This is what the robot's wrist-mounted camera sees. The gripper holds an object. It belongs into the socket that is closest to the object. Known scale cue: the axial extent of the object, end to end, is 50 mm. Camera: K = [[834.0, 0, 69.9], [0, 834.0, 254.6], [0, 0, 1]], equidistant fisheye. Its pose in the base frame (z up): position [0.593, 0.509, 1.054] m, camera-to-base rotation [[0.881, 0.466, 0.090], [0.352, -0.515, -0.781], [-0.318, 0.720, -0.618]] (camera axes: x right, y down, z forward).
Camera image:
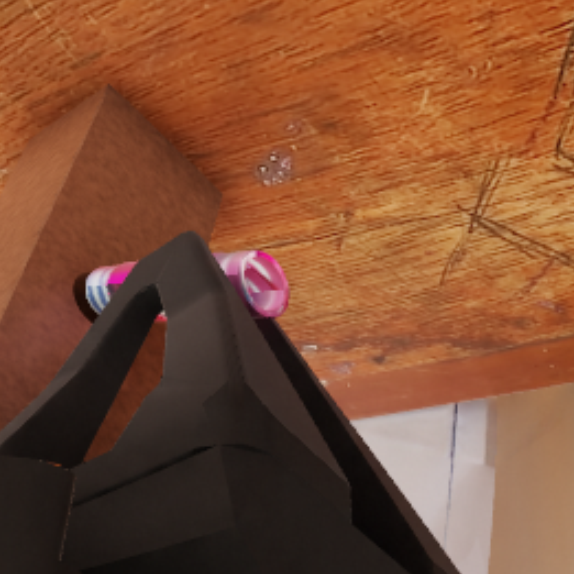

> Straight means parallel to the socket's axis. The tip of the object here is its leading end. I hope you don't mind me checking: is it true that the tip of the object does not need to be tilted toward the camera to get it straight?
No
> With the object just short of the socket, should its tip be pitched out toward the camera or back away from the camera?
Out toward the camera
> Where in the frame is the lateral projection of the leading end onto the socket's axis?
(111, 295)
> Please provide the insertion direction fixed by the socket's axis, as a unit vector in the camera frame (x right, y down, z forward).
[-0.63, 0.33, 0.71]
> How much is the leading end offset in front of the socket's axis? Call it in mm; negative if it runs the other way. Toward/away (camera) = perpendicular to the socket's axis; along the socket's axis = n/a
0.5
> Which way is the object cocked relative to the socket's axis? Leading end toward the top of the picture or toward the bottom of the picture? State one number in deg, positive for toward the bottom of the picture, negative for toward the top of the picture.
-11
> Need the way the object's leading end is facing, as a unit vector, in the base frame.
[-0.32, -0.89, -0.33]
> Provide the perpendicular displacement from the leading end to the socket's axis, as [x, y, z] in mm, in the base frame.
[0.8, -0.3, 0.0]
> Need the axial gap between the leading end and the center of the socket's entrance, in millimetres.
4.1 mm
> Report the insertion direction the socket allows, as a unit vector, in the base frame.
[-0.34, -0.94, 0.00]
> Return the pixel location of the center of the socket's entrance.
(99, 300)
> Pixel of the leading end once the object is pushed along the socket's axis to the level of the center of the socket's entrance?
(96, 298)
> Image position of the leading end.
(108, 293)
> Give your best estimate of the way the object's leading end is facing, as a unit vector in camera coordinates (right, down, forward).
[-0.49, 0.07, 0.87]
